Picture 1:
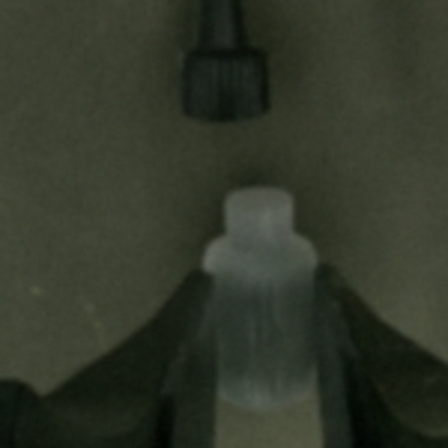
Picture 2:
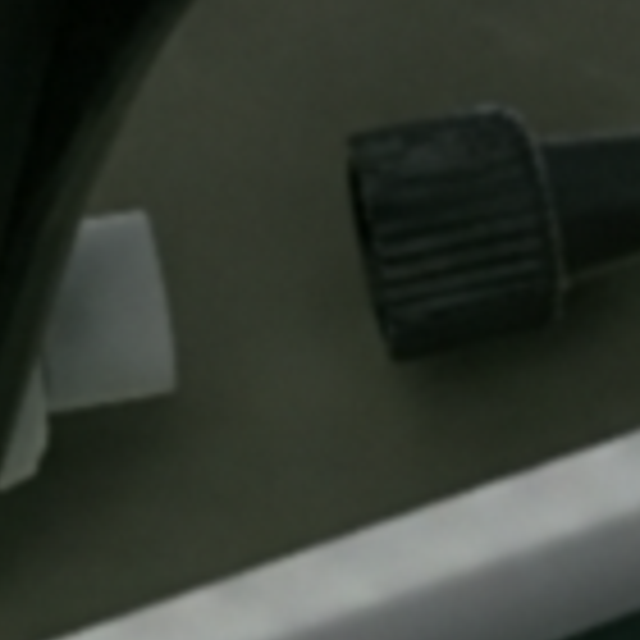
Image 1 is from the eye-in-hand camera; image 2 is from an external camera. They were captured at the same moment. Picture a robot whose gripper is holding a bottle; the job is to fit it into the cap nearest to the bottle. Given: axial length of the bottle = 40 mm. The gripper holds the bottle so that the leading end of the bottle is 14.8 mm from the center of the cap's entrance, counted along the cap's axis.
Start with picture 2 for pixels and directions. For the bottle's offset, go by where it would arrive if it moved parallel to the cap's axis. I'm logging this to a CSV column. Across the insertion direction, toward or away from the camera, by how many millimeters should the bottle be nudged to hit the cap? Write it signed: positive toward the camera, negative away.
-7.8
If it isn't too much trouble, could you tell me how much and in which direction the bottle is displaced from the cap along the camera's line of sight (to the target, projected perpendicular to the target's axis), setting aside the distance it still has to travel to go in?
7.8 mm toward the camera
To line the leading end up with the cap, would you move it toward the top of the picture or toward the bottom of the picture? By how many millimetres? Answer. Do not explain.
up, 0.5 mm
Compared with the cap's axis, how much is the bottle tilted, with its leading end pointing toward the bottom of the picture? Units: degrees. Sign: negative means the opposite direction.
2
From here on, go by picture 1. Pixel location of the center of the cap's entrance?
(226, 111)
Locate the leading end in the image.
(258, 198)
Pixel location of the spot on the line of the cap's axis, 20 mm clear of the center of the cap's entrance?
(231, 212)
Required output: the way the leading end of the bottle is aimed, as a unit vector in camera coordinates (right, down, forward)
[-0.03, -0.94, -0.33]
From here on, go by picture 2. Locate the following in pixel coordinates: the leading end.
(157, 301)
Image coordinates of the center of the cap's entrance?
(367, 249)
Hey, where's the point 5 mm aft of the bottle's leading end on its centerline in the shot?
(82, 314)
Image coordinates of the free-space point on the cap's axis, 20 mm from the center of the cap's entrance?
(71, 310)
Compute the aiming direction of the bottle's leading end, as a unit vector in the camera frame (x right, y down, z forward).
[0.98, -0.17, 0.07]
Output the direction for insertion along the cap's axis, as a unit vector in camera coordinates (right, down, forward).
[0.98, -0.20, 0.05]
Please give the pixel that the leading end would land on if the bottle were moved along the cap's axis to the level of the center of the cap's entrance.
(379, 255)
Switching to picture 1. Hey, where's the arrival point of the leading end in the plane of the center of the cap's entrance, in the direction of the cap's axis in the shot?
(255, 119)
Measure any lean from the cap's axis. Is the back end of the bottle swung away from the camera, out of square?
No
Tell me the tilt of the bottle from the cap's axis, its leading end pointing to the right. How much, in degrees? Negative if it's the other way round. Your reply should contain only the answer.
1
